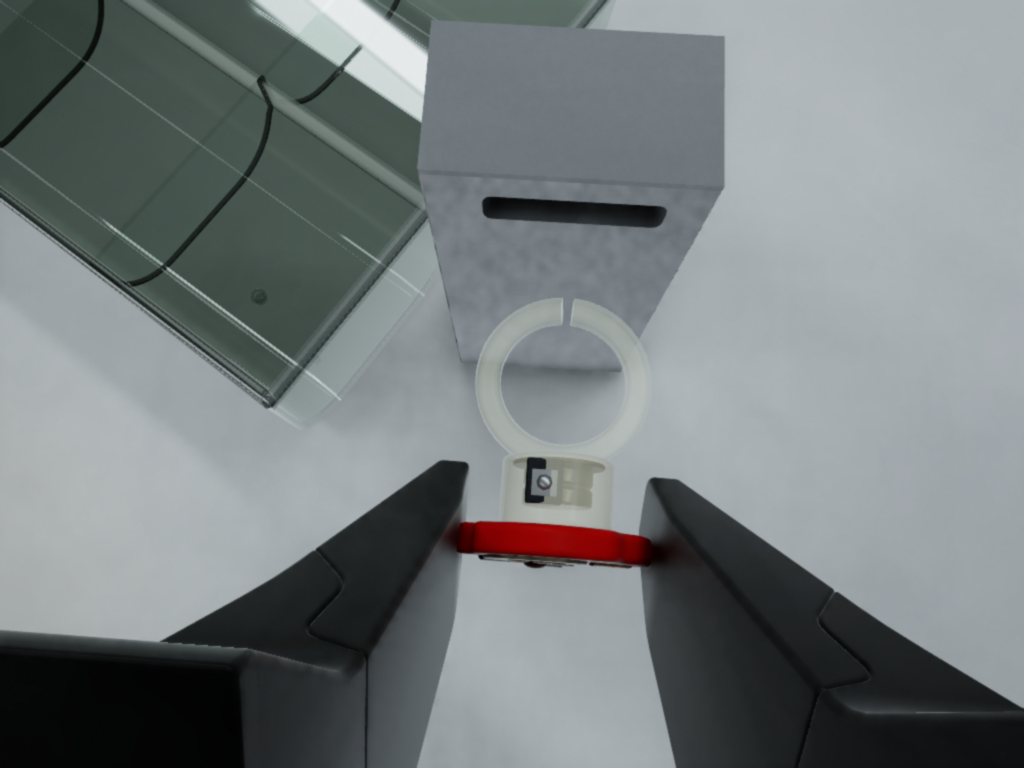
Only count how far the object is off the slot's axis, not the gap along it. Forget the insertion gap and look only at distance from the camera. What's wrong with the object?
Too close to the camera.
